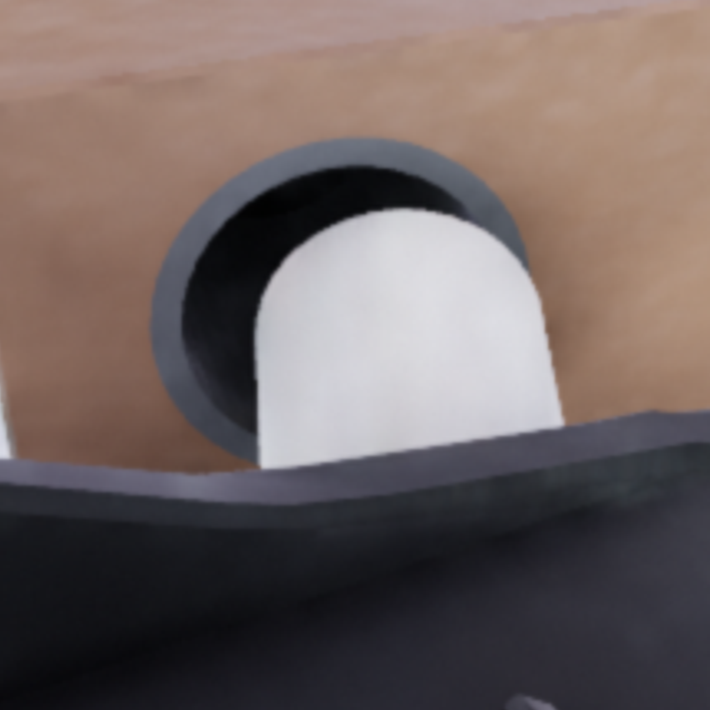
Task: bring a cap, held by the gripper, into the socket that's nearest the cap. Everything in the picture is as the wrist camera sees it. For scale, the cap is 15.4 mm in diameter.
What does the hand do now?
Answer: Tilt the cap's back end 10° to the right, pivoting on its leading end. Shift the cap 3 mm to the left. Then guide it straight in.
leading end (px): (398, 324)
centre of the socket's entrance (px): (344, 313)
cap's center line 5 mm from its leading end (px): (405, 378)
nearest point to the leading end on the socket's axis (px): (356, 342)
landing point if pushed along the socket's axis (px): (386, 295)
